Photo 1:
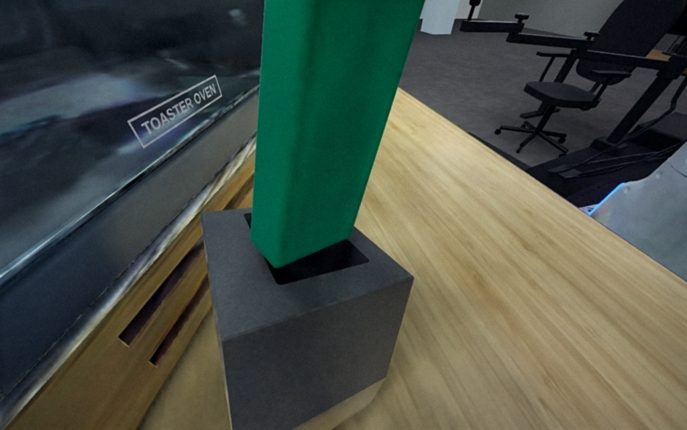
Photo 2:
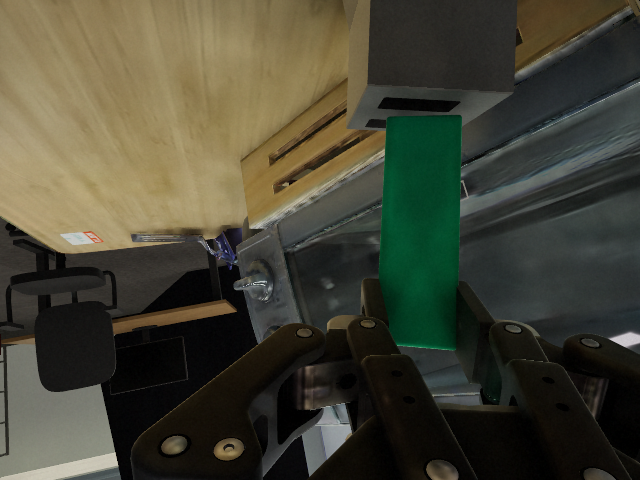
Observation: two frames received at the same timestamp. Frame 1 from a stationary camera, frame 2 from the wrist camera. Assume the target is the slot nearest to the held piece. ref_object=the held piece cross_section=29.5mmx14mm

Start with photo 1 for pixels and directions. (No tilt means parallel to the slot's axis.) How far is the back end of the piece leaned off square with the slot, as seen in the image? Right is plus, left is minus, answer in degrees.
7°

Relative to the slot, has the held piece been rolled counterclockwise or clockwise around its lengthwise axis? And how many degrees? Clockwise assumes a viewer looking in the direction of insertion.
counterclockwise, 16 degrees

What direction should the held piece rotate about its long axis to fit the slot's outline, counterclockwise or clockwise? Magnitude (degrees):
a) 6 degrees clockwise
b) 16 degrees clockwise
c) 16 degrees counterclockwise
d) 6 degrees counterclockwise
b

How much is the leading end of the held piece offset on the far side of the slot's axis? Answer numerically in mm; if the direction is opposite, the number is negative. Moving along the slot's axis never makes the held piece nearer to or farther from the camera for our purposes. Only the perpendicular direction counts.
1.6

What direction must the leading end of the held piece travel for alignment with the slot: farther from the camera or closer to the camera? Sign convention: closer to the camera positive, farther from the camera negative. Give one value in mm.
1.6

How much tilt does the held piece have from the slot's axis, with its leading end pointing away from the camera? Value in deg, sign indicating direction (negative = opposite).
7

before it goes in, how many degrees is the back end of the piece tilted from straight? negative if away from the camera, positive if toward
+7°

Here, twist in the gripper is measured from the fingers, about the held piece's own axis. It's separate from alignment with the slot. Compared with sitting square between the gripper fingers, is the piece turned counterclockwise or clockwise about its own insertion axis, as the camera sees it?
Counterclockwise

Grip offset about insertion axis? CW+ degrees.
-11°

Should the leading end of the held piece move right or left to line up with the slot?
right
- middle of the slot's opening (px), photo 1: (318, 258)
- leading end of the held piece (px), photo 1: (304, 239)
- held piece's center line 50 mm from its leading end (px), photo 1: (341, 54)
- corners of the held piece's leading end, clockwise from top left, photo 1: (248, 240), (324, 216), (351, 238), (275, 271)
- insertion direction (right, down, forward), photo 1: [-0.11, 0.90, 0.42]
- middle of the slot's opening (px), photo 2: (417, 105)
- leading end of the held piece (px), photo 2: (423, 122)
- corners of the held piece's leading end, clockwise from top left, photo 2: (386, 115), (462, 113), (458, 128), (388, 129)
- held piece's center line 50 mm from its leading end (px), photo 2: (419, 241)
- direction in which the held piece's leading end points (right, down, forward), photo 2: [0.07, -0.98, 0.16]
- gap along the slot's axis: 5.7 mm
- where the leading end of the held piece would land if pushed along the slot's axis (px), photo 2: (423, 108)
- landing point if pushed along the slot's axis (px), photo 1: (303, 254)

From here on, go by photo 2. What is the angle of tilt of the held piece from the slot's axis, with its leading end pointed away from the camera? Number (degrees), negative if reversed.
10

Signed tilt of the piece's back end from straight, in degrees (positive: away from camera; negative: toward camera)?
-10°
